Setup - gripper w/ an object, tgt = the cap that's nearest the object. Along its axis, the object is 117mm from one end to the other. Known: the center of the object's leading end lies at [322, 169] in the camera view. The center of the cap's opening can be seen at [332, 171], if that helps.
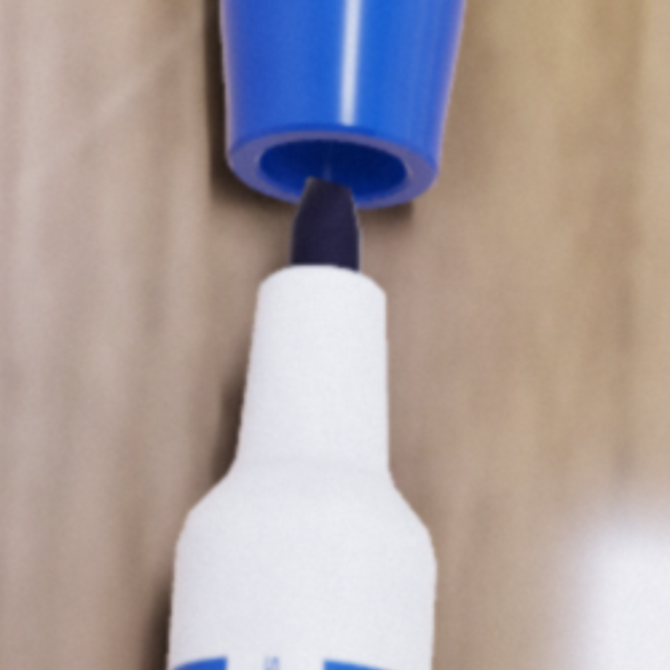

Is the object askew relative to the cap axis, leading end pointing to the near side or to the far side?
far side
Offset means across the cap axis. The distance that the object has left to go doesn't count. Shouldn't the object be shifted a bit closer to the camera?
No
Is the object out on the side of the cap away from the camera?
No
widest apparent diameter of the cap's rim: 147 px
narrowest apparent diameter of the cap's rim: 56 px
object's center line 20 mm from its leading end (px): [304, 455]
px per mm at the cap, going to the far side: 5.3
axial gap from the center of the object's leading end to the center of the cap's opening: 2 mm
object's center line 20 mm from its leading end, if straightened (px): [305, 460]
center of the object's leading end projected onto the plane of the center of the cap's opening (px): [323, 138]
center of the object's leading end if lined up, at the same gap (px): [331, 200]
